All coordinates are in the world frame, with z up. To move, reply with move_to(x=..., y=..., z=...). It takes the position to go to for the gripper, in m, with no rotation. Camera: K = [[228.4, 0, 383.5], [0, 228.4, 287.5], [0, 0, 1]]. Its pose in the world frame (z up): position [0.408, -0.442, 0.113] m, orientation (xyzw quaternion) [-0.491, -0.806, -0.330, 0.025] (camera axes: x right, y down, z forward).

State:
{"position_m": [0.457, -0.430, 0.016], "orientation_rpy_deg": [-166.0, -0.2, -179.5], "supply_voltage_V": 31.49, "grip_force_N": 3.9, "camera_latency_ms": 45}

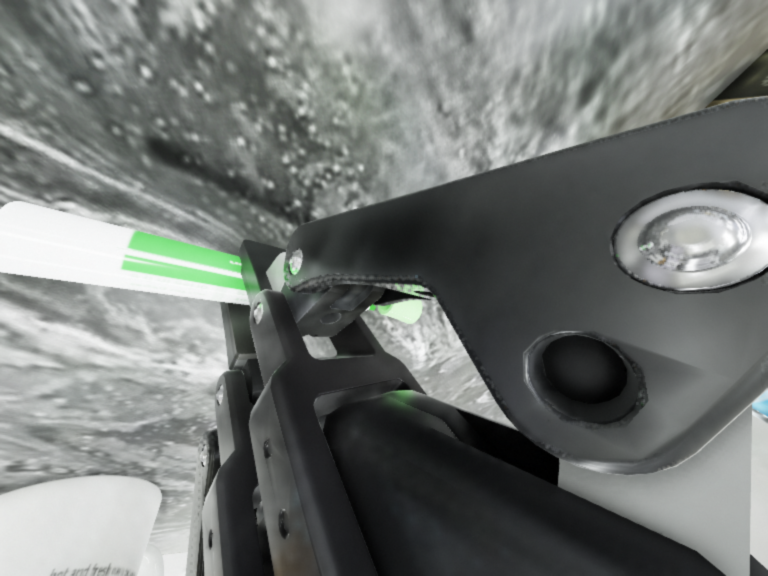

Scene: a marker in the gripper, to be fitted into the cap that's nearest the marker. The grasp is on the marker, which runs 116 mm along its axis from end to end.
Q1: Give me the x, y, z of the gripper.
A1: [0.457, -0.430, 0.016]
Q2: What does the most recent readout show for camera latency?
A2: 45 ms
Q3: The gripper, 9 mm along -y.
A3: move_to(x=0.457, y=-0.439, z=0.016)
